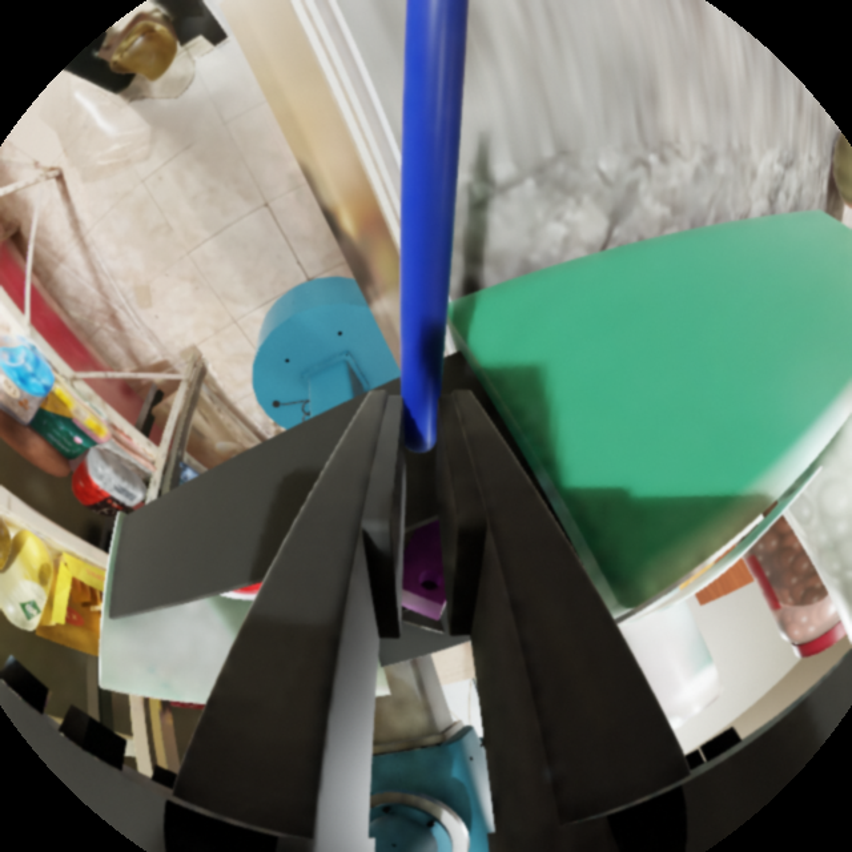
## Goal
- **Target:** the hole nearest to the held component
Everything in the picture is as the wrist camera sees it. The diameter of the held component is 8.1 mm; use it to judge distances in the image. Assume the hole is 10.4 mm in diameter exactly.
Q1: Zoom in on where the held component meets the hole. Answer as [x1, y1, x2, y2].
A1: [210, 270, 620, 680]
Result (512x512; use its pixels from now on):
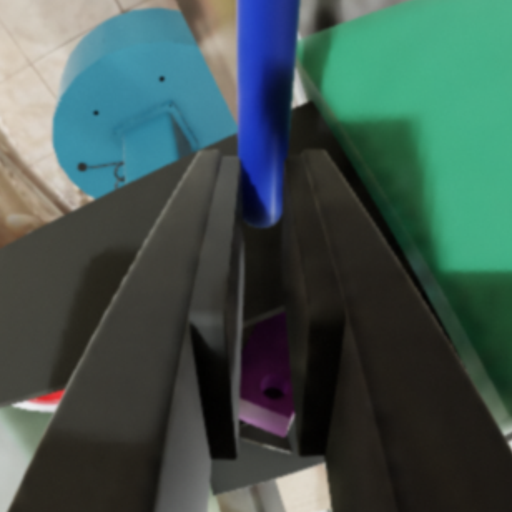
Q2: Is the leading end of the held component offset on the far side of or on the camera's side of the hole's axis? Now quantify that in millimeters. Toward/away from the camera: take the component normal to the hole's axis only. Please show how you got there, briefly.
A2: Leading end at (260, 216), hole at (274, 386)
Gap along the axis ≈ 102.8 mm
Pushed straight in, it lands at (255, 392)
Its miss has a component of 7.3 px towards the camera
Scale that way ≈ 2.39 px/mm
Offset = 7.3 / 2.39 = 3.1 mm
=> 3.1 mm to the camera's side
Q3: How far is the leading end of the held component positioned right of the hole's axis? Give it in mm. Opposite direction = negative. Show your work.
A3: Leading end at (260, 216), hole at (274, 386)
Gap along the axis ≈ 102.8 mm
Pushed straight in, it lands at (255, 392)
Its miss has a component of 18.6 px left
Scale that way ≈ 2.6 px/mm
Offset = 18.6 / 2.6 = 7.2 mm
=> -7.2
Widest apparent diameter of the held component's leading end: 40 px
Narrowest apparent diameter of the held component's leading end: 30 px
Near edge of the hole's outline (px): (273, 399)
